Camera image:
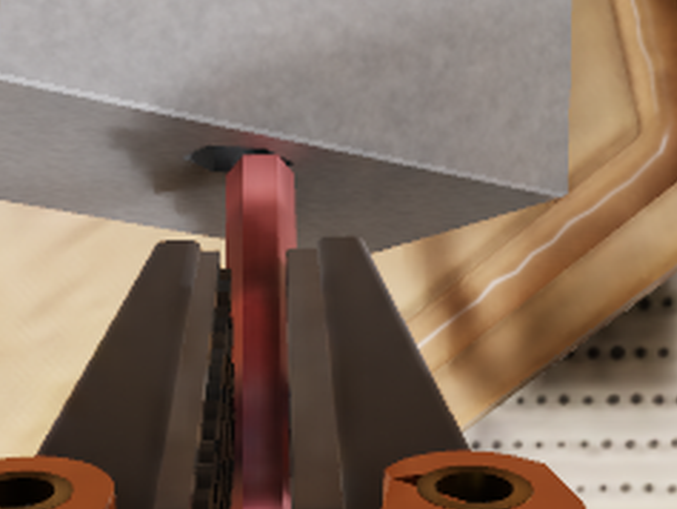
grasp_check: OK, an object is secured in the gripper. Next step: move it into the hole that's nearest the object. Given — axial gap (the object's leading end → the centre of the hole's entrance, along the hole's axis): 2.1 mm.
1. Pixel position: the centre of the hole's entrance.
[238, 160]

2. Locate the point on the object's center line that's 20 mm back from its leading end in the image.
[261, 320]

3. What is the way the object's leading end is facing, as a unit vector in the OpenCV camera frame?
[0.03, -0.83, 0.56]

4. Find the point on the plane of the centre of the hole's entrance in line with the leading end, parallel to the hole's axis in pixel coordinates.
[261, 157]

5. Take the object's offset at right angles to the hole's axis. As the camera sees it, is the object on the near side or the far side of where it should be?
the near side

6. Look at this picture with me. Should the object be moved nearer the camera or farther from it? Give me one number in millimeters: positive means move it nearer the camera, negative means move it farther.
-2 mm

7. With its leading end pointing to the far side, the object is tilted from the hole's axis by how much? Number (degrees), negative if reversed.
25

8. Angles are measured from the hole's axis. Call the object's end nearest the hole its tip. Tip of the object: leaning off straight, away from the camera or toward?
Away

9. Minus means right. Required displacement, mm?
3 mm

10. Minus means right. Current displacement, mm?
-3 mm
